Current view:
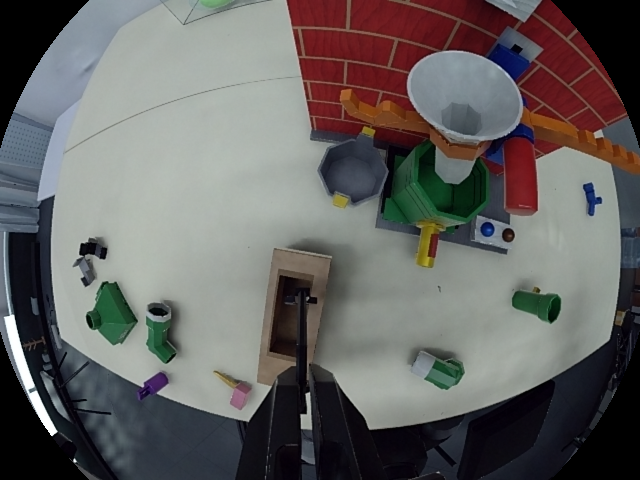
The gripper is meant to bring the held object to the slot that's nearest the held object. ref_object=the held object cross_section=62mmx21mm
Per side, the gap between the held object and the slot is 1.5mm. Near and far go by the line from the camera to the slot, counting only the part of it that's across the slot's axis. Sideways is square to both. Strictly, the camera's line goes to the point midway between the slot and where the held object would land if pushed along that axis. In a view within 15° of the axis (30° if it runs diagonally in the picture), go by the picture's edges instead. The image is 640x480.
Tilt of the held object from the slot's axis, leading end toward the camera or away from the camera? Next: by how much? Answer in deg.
away, 21 degrees

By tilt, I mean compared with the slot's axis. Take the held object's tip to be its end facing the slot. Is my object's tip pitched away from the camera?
Yes.

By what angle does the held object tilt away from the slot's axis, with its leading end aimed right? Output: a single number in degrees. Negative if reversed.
0

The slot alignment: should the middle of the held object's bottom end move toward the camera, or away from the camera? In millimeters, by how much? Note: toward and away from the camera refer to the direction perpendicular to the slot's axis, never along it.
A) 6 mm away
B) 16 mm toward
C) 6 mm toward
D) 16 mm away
C

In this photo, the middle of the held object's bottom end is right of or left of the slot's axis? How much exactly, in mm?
right, 15 mm

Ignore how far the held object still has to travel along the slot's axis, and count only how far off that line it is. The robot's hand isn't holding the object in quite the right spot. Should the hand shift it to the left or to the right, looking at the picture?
It should shift it to the left.

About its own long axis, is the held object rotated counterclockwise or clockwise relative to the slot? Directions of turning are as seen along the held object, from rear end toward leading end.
counterclockwise

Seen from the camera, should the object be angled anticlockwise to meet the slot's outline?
No
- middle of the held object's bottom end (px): (299, 342)
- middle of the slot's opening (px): (288, 318)
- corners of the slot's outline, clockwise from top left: (279, 274), (311, 280), (297, 358), (269, 351)
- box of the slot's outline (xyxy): [269, 274, 311, 358]
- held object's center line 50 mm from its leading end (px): (300, 351)
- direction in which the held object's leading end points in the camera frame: [-0.09, 0.35, 0.93]
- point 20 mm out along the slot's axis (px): (283, 327)
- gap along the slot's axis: 20 mm
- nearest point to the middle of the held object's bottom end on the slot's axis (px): (283, 327)
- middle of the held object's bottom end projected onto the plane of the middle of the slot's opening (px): (303, 332)
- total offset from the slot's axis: 16 mm
